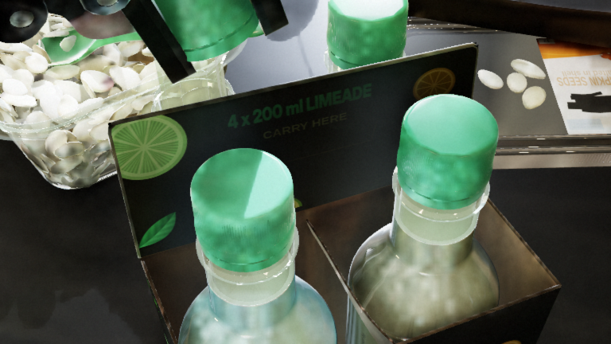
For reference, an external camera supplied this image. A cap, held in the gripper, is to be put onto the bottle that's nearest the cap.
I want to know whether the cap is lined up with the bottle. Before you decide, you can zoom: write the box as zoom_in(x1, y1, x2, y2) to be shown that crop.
zoom_in(120, 0, 320, 200)
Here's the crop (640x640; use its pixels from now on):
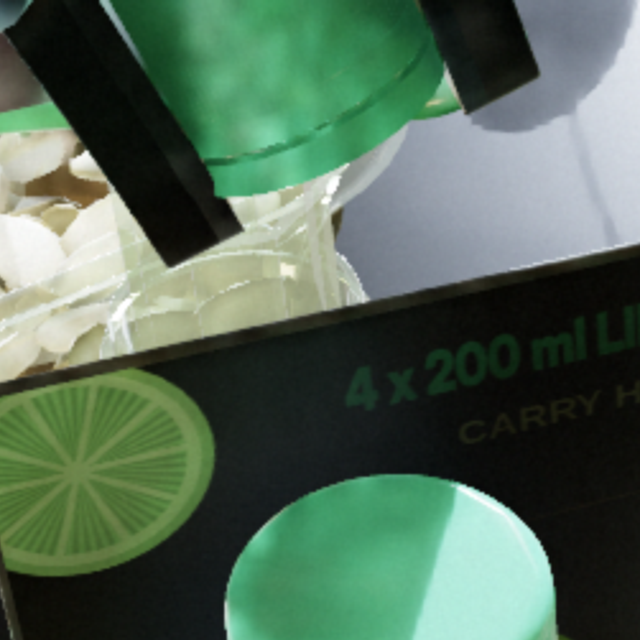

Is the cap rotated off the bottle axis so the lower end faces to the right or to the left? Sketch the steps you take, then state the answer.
Lower end at (315, 116)
10 mm back along its center line: (264, 15)
If it were straight, that would be at (304, 18)
The difference has a component of 38.5 px to the left
At about 12.07 px/mm, that's 38.5 / 12.07 = 3.2 mm
Its tail end leans asin(3.2 / 10) = 19° that way, so its lower end points to the right
So: Right

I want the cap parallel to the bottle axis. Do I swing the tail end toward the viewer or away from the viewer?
Toward

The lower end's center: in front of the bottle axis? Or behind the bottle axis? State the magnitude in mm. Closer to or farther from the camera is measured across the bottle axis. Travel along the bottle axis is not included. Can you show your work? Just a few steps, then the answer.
Lower end at (315, 116), bottle at (216, 182)
Gap along the axis ≈ 9.7 mm
Pushed straight on, it lands at (326, 205)
Its miss has a component of 36.0 px toward the viewer
Scale that way ≈ 7.02 px/mm
Offset = 36.0 / 7.02 = 5.1 mm
So: In front, 5.1 mm
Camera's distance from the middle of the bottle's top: 22.7 cm
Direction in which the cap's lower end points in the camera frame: [0.36, 0.75, 0.56]
